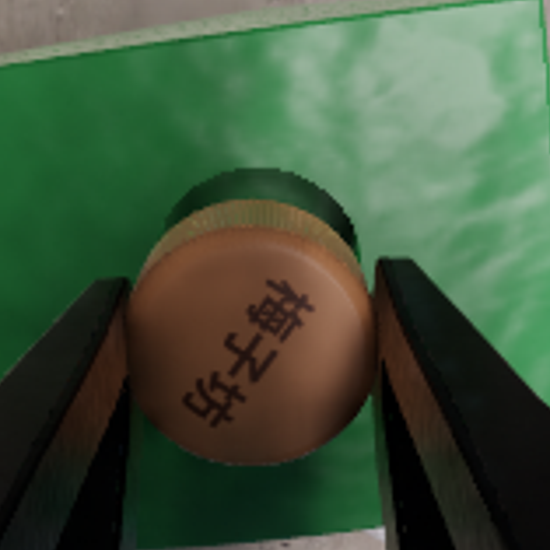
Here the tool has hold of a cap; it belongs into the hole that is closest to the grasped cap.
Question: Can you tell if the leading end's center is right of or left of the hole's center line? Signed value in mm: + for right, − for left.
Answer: -0.4
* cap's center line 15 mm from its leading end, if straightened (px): (248, 364)
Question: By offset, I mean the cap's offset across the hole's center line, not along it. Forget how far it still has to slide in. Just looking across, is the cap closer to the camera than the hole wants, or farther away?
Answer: closer
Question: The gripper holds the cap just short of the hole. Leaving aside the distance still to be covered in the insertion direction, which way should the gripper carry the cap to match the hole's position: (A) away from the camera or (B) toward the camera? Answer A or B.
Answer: A
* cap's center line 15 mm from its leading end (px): (249, 356)
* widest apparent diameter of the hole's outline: 207 px
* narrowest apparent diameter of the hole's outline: 193 px
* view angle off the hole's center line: 19°
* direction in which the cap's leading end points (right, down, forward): [0.01, -0.09, 1.00]
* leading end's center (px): (251, 313)
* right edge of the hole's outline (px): (361, 273)
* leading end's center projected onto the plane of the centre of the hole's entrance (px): (255, 254)
